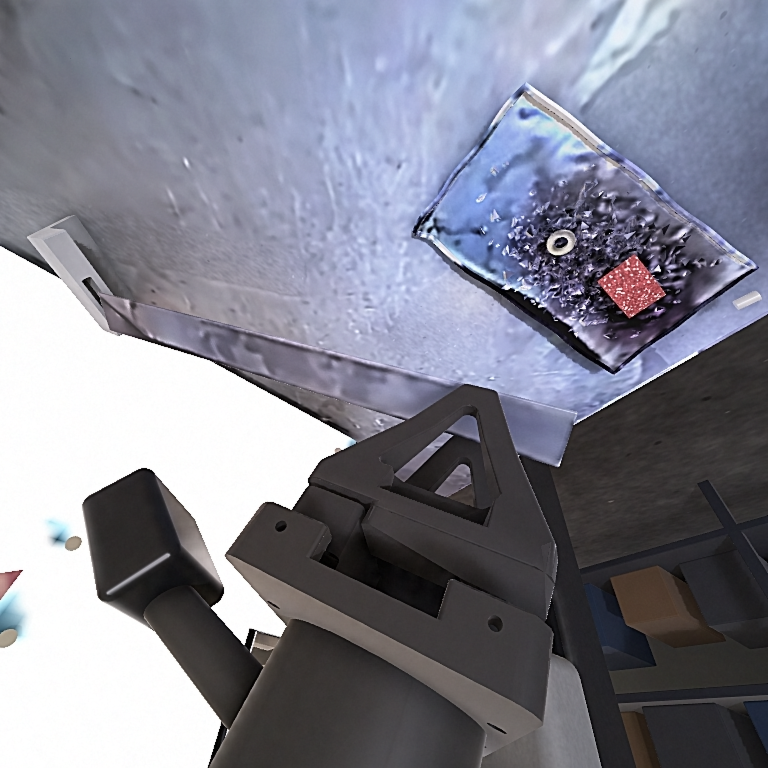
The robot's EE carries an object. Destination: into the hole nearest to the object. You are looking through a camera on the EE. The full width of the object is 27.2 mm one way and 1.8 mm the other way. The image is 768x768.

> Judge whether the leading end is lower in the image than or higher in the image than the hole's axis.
lower

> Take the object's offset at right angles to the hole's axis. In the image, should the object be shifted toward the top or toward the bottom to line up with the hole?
Toward the top

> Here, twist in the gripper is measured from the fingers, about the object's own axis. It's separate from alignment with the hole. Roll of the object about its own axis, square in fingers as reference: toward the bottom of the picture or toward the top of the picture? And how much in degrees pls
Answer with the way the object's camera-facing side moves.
up, 17 deg

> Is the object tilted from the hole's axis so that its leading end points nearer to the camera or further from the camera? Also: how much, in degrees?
nearer, 9 deg

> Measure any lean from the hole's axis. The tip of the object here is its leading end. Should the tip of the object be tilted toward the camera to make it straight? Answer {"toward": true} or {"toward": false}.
{"toward": false}

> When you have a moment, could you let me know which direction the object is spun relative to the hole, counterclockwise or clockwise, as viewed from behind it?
Clockwise
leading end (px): (105, 311)
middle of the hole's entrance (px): (101, 298)
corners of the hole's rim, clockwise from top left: (81, 280), (90, 276), (120, 315), (112, 320)
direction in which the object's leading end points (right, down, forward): [-0.90, -0.24, 0.37]
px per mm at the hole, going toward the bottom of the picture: 1.4
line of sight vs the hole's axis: 21 deg
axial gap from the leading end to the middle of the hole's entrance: 10.2 mm
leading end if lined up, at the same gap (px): (107, 300)
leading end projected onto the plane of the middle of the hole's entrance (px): (98, 309)
